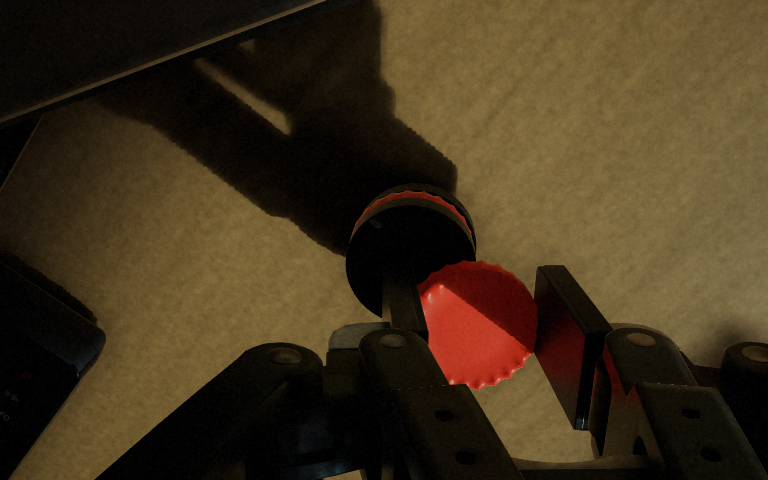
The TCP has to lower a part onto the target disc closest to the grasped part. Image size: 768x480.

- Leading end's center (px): [468, 320]
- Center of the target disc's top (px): [410, 267]
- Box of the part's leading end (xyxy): [403, 259, 534, 377]
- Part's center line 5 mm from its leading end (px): [472, 329]
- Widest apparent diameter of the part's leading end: 132 px
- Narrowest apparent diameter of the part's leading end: 117 px
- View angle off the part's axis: 28°
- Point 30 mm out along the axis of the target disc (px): [403, 327]
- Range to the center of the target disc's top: 17.5 cm
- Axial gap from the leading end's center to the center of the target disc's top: 0.0042 m
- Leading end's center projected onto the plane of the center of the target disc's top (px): [468, 312]
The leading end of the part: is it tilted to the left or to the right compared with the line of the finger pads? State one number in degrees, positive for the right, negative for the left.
0
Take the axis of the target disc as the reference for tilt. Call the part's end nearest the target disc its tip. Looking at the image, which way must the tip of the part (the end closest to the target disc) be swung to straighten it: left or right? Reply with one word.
right
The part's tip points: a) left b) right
a
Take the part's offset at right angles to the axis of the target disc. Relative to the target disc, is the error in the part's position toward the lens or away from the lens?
Away from the lens
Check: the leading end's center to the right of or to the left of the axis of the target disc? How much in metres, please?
Right, 0.0145 m
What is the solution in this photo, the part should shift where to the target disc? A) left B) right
A
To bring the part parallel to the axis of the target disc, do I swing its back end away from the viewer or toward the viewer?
Away
